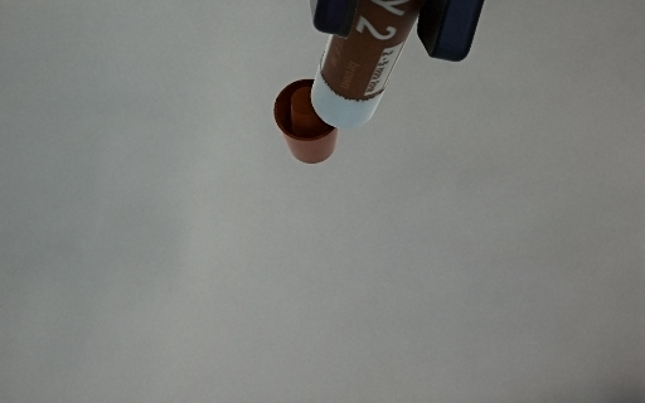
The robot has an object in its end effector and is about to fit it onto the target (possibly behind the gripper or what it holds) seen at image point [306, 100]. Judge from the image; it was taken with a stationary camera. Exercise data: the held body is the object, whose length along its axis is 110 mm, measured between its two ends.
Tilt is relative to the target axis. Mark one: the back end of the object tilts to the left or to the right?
right

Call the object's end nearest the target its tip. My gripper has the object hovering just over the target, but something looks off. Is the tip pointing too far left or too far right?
Too far left.

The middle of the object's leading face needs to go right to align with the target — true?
no

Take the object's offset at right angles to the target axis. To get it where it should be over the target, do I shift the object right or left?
left

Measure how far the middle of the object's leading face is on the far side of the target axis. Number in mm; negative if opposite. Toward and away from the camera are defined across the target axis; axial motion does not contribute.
-2.0
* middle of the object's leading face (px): x=343, y=100
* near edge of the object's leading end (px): x=346, y=130
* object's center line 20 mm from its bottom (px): x=358, y=62
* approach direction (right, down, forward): [0.04, 0.32, 0.95]
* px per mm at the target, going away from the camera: 3.4
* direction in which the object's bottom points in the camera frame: [-0.16, 0.34, 0.93]
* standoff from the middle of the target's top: 2.3 mm
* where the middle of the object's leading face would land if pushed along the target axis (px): x=343, y=104
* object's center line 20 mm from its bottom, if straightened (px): x=341, y=64
